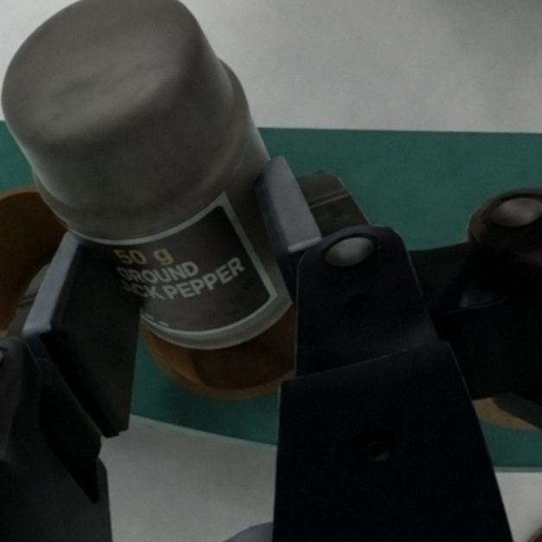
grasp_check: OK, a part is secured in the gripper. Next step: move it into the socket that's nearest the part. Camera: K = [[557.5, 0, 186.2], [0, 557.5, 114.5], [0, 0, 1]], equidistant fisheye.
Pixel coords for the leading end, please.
x=214, y=260
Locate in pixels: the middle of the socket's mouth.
x=236, y=296
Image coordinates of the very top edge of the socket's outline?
x=233, y=213
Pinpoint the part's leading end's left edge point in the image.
x=126, y=270
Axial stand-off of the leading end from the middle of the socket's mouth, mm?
16.5 mm
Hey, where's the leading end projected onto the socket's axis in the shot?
x=220, y=273
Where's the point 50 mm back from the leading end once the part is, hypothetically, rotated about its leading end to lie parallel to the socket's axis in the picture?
x=133, y=140
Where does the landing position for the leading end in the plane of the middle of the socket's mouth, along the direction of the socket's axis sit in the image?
x=230, y=284
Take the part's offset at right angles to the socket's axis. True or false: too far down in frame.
False
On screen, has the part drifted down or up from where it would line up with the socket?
Up
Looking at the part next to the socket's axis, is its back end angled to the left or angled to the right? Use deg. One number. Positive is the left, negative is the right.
-1
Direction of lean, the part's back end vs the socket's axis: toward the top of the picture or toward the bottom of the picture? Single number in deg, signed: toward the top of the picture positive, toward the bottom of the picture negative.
+2
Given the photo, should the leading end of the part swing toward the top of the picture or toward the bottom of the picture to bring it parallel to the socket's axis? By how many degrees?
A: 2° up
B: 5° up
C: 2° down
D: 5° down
A
